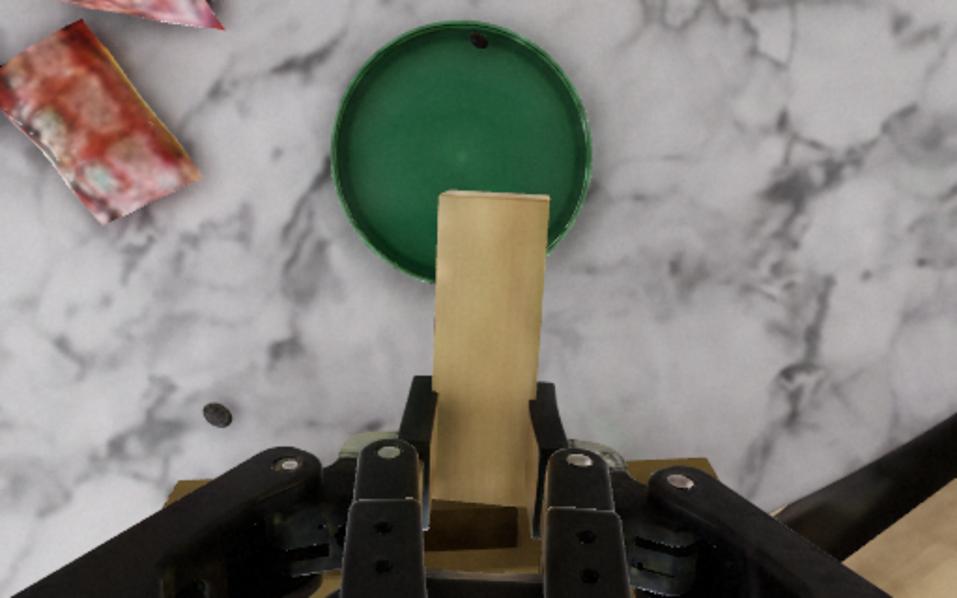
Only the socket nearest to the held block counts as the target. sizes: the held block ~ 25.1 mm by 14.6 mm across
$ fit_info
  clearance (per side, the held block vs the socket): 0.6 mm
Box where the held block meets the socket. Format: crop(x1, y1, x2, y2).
crop(160, 18, 740, 598)
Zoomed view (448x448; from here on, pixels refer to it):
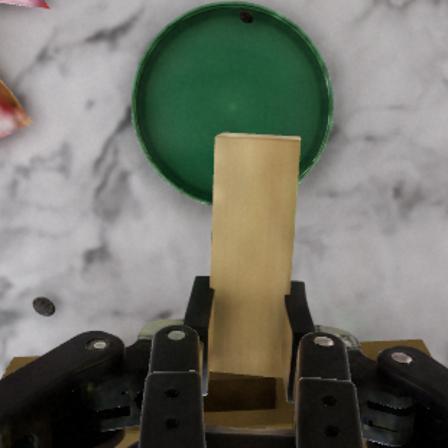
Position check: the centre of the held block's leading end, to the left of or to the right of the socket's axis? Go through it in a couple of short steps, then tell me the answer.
Leading end at (247, 364), socket at (238, 394)
Gap along the axis ≈ 10.1 mm
Pushed straight in, it lands at (248, 388)
Its miss has a component of 10.1 px right
Scale that way ≈ 2.96 px/mm
Offset = 10.1 / 2.96 = 3.4 mm
Answer: Right
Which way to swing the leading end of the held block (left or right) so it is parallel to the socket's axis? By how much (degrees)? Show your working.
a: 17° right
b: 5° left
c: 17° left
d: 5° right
Leading end at (247, 364)
50 mm back along its center line: (255, 218)
If it were straight, that would be at (242, 226)
The difference has a component of 13.6 px right
At about 3.27 px/mm, that's 13.6 / 3.27 = 4.2 mm
Its rear end leans asin(4.2 / 50) = 5° that way, so its leading end points left
Answer: d
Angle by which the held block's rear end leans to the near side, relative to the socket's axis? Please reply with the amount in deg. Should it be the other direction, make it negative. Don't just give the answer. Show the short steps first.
If it were straight, the held block would be seen about 53° from end-on
It's seen about 62° from end-on
Its rear end leans 62 - 53 = 9° to the far side, so its leading end points to the near side
Answer: -9
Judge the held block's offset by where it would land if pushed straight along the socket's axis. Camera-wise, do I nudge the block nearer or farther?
nearer
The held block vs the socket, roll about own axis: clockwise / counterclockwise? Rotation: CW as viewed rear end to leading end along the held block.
Clockwise
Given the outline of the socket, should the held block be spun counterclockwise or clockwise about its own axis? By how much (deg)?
Counterclockwise, 8°
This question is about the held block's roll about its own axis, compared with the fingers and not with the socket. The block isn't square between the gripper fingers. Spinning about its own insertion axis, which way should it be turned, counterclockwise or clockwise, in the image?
counterclockwise
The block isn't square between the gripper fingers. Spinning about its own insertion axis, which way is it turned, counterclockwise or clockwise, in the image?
clockwise
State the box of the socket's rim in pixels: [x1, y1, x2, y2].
[197, 377, 279, 412]
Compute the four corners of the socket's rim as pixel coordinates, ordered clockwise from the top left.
(200, 380), (275, 377), (279, 409), (197, 412)
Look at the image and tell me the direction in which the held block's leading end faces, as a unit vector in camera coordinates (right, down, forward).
[-0.05, 0.97, 0.22]
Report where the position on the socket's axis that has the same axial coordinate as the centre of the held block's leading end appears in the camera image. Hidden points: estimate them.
(237, 369)
